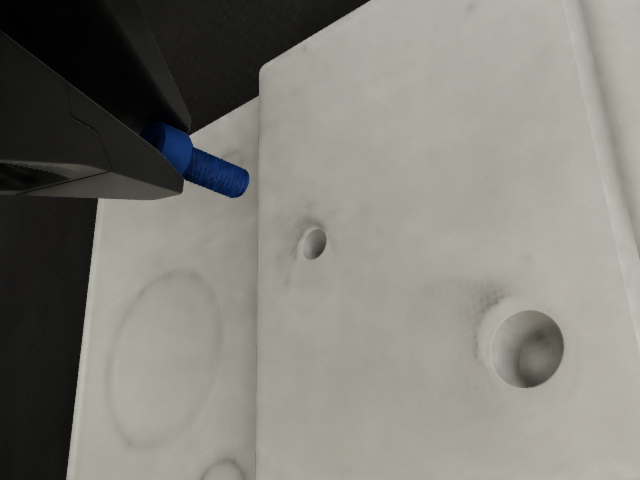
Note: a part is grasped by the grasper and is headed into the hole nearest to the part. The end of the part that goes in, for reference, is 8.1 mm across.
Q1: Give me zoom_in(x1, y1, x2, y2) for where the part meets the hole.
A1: zoom_in(120, 50, 450, 380)
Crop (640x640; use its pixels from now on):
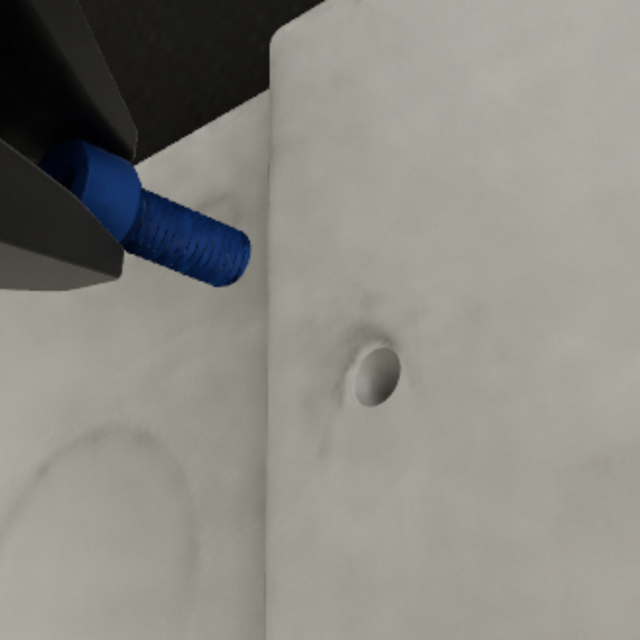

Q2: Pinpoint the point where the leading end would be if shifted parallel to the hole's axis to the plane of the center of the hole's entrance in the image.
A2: [392, 342]

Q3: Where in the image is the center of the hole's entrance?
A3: [376, 376]

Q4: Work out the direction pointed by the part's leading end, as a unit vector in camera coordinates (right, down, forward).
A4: [0.66, 0.26, 0.70]

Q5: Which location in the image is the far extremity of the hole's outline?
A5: [357, 367]

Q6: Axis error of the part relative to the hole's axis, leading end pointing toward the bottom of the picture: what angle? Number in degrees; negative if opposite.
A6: -4

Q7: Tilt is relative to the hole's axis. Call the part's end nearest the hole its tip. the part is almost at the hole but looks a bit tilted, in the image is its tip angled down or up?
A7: its tip is angled up.

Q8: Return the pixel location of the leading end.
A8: [229, 259]

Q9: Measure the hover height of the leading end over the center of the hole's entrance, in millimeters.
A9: 33 mm

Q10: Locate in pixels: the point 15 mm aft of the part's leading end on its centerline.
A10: [140, 222]

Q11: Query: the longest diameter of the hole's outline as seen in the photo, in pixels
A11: 61 px

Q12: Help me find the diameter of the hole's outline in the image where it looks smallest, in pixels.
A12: 42 px
